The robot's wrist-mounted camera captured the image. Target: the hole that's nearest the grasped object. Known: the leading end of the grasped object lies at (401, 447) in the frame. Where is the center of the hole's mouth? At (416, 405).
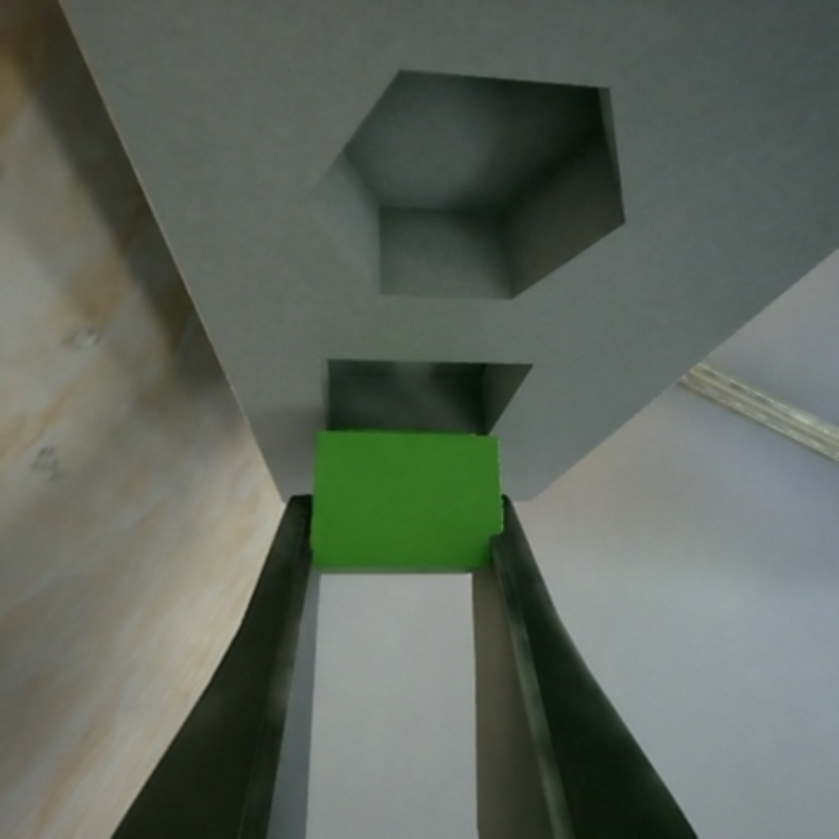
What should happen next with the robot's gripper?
Swing the grasped object's rear end 5° to the near side, pivoting on its leading end. Move the grasped object 3 mm right and 13 mm to the near side. Then slide it straight in.
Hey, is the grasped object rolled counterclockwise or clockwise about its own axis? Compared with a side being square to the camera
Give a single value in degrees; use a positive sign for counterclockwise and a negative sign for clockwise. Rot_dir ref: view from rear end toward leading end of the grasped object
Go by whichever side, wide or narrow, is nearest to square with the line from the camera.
-5
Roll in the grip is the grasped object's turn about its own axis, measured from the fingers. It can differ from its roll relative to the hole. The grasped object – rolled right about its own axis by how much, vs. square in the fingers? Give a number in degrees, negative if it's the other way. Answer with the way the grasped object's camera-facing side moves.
1
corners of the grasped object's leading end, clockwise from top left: (333, 426), (480, 431), (454, 464), (336, 461)
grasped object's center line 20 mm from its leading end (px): (400, 550)
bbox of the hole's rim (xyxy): [318, 358, 534, 438]
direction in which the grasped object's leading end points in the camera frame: [0.00, -0.95, 0.30]
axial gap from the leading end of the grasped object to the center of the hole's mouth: 3 mm
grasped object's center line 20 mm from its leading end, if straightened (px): (404, 549)
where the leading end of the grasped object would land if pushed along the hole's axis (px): (400, 431)
